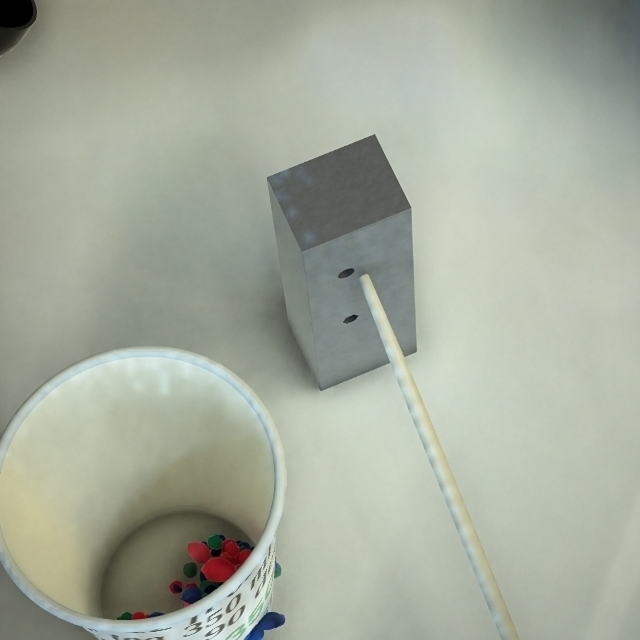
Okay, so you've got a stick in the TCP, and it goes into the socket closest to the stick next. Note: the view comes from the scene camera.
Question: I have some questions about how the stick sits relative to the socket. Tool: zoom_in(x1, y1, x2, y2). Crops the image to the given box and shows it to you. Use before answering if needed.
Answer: zoom_in(310, 240, 410, 340)
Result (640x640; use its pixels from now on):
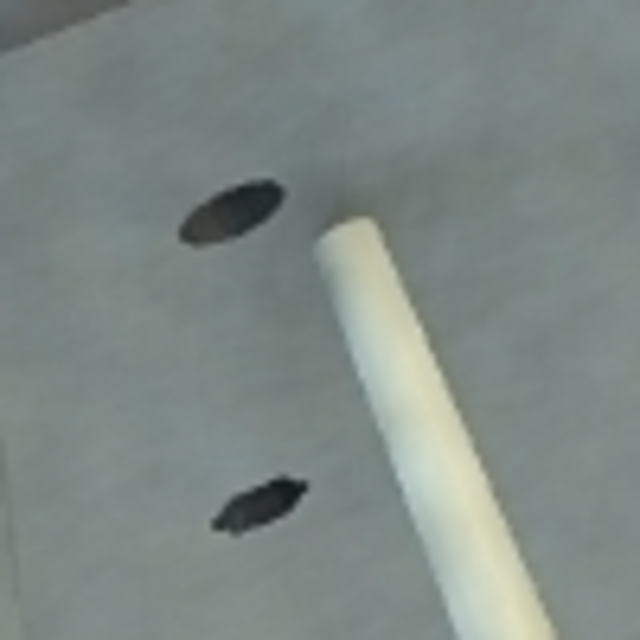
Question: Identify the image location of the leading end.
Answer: (340, 229)
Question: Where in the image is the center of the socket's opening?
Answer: (231, 213)
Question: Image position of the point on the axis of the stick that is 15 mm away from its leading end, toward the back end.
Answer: (451, 501)
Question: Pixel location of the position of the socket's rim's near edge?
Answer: (221, 192)
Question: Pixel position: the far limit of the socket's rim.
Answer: (242, 235)
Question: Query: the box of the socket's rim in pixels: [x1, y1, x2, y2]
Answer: [178, 181, 285, 246]
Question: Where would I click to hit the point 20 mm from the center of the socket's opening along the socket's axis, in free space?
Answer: (393, 554)
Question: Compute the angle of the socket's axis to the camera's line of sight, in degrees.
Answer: 66°
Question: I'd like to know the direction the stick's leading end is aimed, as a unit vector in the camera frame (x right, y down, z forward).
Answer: [-0.36, -0.89, 0.27]
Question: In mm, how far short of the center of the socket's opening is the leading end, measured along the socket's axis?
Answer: 1 mm
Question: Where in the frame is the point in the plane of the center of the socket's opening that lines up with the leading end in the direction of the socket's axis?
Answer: (329, 206)
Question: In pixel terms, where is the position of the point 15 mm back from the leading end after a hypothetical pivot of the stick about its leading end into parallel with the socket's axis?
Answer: (462, 483)
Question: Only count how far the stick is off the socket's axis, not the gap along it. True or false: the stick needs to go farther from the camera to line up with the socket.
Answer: False
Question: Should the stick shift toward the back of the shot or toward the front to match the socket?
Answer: Toward the front
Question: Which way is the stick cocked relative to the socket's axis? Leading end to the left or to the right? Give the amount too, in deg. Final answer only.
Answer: right, 3°
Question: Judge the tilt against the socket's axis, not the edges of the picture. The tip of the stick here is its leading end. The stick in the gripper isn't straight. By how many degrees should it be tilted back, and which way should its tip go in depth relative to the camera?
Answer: 7°, tip away from the camera
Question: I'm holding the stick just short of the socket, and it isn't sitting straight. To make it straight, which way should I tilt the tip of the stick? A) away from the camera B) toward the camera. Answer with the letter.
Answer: A
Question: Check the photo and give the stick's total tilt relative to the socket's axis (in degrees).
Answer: 8°
